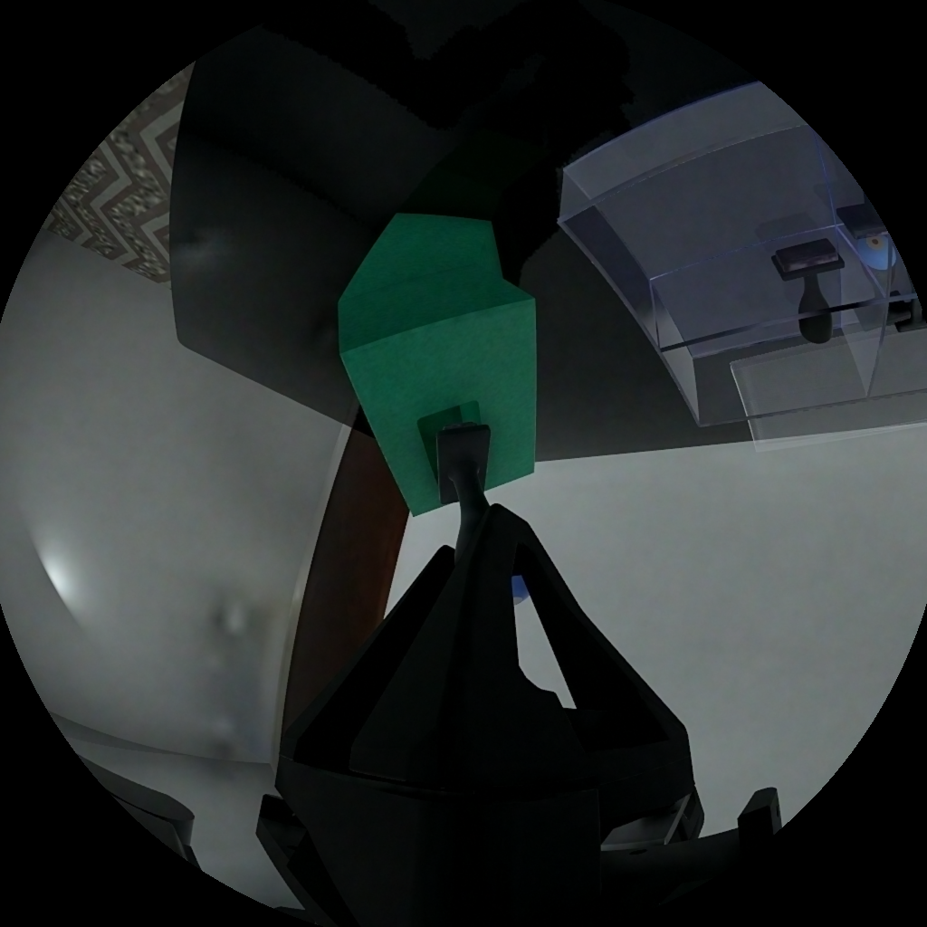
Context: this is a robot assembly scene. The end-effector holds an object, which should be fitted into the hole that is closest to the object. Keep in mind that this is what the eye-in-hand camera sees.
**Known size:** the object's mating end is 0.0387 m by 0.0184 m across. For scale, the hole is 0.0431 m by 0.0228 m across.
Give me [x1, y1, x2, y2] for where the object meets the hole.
[350, 350, 570, 570]
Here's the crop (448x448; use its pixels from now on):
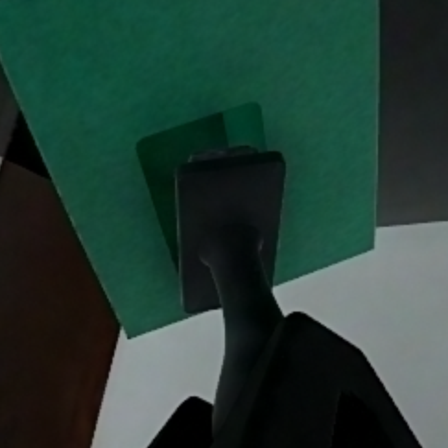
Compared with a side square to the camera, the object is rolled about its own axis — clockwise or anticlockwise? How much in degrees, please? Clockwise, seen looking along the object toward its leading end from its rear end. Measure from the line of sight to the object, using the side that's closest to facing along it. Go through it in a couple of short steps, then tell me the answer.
Across its leading end, its midline runs from [188, 218] to [252, 208]
Square to the camera, that would run from [189, 222] to [251, 203]
So it's rolled about 12° clockwise
=> clockwise, 12 deg
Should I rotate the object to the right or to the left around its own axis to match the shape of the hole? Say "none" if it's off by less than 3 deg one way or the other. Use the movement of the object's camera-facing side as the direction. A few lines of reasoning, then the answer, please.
Across its leading end, its midline runs from [188, 218] to [252, 208]
Matched to the hole, that would run from [188, 221] to [252, 204]
So it's rolled about 9° to the right
=> left
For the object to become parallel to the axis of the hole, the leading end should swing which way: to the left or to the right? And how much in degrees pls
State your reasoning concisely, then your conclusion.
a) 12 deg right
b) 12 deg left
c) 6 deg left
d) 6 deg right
Leading end at [220, 213]
30 mm back along its center line: [260, 344]
If it were straight, that would be at [278, 337]
The difference has a component of 19.1 px to the left
At about 6.16 px/mm, that's 19.1 / 6.16 = 3.1 mm
Its rear end leans asin(3.1 / 30) = 6° that way, so its leading end points to the right
=> c
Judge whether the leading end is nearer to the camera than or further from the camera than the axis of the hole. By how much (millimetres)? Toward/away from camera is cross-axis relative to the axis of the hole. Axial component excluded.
further, 0.2 mm
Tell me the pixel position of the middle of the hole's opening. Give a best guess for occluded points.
[216, 204]
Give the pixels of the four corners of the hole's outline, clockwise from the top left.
[133, 141], [259, 98], [280, 254], [181, 290]
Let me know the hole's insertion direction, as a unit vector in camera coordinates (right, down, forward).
[-0.32, -0.69, 0.65]
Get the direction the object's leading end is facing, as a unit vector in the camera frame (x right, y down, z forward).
[-0.23, -0.73, 0.65]
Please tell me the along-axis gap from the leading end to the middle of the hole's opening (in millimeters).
2.3 mm
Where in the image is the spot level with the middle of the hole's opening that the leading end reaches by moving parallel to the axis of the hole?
[216, 205]
